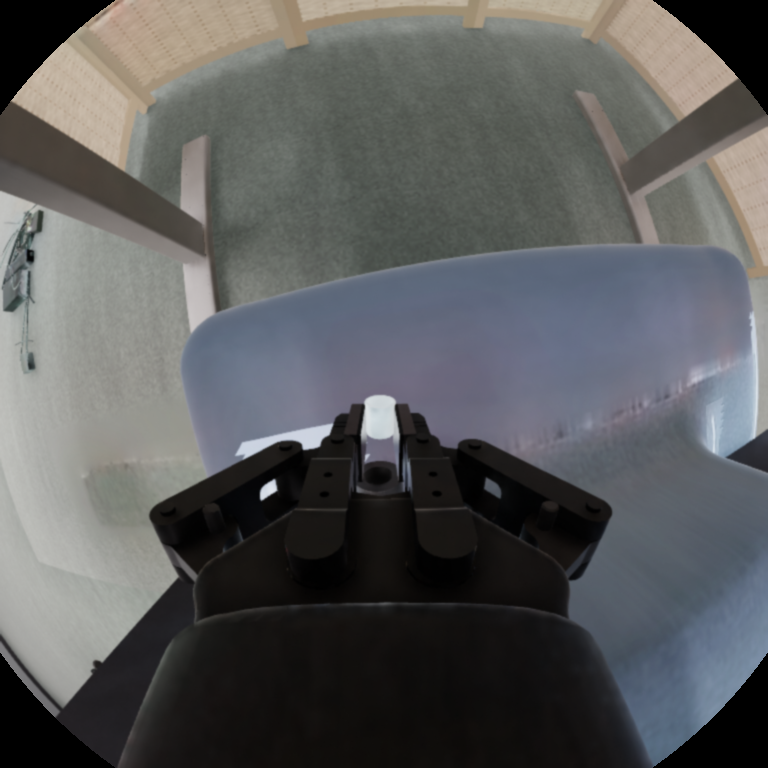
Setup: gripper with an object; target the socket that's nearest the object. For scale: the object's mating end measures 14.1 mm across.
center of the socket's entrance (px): (378, 475)
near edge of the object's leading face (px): (381, 440)
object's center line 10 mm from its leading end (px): (380, 415)
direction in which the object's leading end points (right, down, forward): [0.00, 0.93, 0.37]
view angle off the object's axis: 60 degrees
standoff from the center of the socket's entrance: 24.2 mm
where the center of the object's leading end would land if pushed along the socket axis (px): (383, 471)
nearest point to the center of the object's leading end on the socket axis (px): (374, 436)
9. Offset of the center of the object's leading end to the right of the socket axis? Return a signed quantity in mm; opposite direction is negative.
3.1
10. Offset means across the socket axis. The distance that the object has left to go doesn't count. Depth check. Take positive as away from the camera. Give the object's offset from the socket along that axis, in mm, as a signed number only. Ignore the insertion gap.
+3.4
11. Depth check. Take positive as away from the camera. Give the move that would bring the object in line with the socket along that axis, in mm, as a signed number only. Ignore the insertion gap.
-3.4
